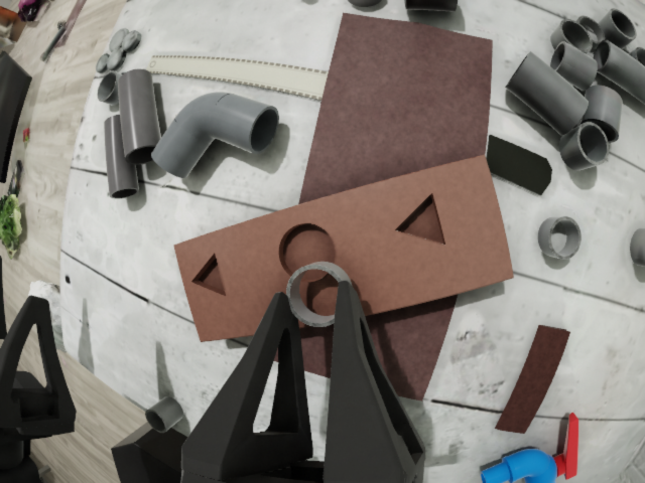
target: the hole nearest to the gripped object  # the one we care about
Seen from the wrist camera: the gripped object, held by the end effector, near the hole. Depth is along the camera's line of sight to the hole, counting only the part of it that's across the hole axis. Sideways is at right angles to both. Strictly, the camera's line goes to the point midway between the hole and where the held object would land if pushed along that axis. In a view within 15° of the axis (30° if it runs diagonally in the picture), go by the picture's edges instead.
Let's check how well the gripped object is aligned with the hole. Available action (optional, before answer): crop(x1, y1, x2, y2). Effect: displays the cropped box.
crop(260, 200, 450, 390)
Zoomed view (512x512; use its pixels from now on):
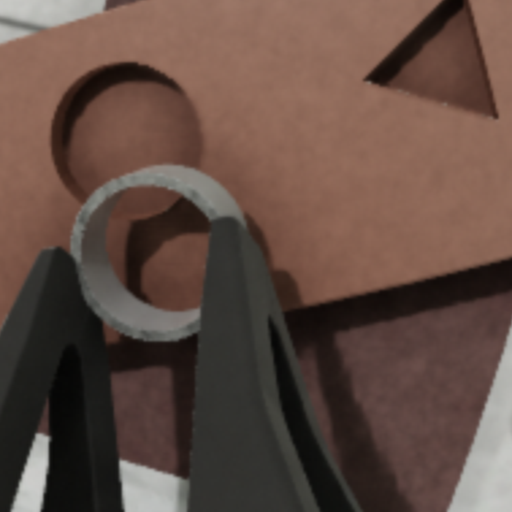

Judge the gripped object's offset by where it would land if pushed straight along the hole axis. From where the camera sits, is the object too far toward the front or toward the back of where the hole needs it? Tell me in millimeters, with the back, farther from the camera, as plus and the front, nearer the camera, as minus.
-1 mm

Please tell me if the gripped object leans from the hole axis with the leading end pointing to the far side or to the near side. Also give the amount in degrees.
near side, 4°

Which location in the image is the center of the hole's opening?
(124,142)

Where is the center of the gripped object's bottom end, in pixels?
(170,244)

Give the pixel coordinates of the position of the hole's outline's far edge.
(61,181)

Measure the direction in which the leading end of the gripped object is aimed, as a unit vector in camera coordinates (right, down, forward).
[0.31, -0.06, 0.95]

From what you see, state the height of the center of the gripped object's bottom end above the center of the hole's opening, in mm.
11 mm

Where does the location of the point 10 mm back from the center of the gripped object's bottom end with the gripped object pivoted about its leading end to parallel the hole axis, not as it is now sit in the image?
(156,258)

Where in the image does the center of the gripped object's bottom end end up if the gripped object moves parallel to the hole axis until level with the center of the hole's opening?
(184,231)
